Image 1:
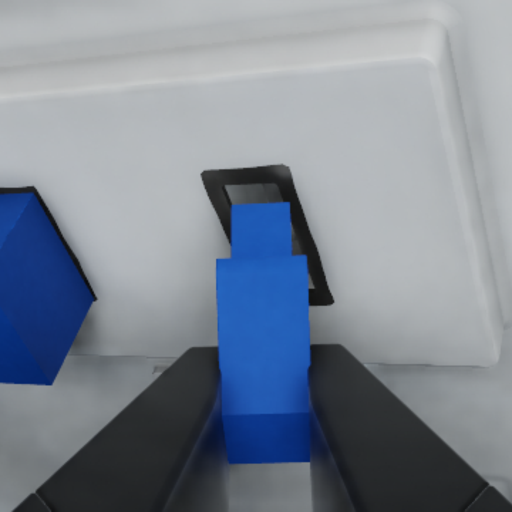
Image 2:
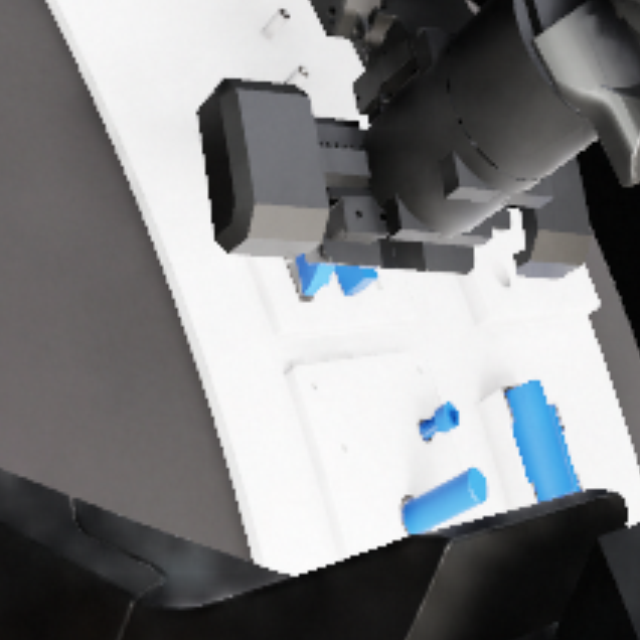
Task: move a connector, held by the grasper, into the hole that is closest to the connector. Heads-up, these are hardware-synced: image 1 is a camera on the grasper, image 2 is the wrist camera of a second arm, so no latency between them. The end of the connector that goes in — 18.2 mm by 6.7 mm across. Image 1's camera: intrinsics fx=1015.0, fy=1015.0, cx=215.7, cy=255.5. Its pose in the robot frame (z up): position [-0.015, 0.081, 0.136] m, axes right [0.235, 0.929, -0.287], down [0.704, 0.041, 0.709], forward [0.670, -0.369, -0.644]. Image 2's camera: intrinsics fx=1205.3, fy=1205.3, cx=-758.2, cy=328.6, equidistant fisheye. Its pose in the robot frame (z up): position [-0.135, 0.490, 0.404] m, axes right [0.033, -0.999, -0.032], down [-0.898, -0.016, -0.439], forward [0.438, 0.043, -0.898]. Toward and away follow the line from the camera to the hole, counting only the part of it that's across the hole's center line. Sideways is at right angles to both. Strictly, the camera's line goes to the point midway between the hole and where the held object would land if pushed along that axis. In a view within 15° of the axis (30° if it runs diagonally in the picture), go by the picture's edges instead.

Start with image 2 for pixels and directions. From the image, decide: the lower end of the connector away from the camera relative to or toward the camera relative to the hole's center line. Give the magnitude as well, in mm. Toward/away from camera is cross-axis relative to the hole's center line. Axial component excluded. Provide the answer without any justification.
toward, 2.0 mm

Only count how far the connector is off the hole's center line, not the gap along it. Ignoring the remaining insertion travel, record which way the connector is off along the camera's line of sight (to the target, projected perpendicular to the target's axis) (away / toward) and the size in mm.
Toward, 2.0 mm

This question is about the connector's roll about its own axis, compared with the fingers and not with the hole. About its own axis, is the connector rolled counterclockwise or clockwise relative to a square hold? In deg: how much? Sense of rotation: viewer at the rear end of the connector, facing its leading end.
0 deg

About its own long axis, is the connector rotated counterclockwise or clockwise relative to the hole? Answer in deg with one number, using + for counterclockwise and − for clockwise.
-15

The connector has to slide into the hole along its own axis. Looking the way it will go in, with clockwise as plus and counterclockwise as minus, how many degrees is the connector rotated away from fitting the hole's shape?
+15°

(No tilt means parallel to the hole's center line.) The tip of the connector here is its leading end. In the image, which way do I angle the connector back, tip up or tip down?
Tip up

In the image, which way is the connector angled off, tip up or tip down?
Tip down

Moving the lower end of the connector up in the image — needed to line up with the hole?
yes

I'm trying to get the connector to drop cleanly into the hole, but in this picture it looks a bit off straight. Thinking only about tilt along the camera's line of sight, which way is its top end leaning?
Toward the camera

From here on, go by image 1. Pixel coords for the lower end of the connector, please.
(263, 256)

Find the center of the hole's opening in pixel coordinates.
(270, 241)

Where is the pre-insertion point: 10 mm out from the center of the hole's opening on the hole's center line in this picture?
(249, 299)

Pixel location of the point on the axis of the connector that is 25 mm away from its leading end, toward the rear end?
(267, 433)

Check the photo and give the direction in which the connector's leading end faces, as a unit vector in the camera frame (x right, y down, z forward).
[0.01, -0.74, 0.67]

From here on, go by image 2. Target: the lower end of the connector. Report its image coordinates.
(305, 276)

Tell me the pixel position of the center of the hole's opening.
(298, 277)

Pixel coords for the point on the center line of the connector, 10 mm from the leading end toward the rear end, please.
(314, 264)

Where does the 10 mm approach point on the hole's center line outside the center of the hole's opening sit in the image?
(311, 266)

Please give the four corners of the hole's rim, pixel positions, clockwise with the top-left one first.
(285, 258), (295, 257), (310, 296), (300, 297)

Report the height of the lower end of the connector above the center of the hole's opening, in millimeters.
5.2 mm

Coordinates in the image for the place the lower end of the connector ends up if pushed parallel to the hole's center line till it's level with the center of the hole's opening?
(298, 282)

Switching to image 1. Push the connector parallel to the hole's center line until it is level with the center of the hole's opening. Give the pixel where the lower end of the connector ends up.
(274, 227)
